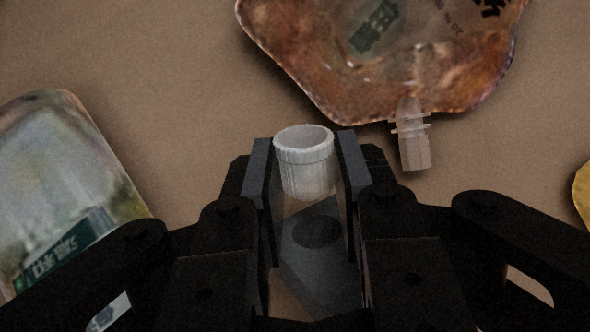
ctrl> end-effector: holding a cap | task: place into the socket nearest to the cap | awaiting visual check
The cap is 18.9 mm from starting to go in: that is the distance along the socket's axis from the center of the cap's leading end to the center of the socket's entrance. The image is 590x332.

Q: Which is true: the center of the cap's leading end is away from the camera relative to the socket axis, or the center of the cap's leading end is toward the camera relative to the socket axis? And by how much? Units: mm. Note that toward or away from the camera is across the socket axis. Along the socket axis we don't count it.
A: Toward, 2 mm
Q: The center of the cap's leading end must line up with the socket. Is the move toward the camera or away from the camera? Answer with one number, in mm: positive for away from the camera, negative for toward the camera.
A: 2
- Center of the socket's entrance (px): (316, 230)
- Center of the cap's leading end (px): (308, 187)
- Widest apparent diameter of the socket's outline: 51 px
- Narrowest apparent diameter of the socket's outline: 33 px
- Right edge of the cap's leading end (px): (334, 184)
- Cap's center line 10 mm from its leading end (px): (305, 159)
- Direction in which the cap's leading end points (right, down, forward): [0.10, 0.87, 0.49]
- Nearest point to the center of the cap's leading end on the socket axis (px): (308, 184)
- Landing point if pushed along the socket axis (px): (317, 234)
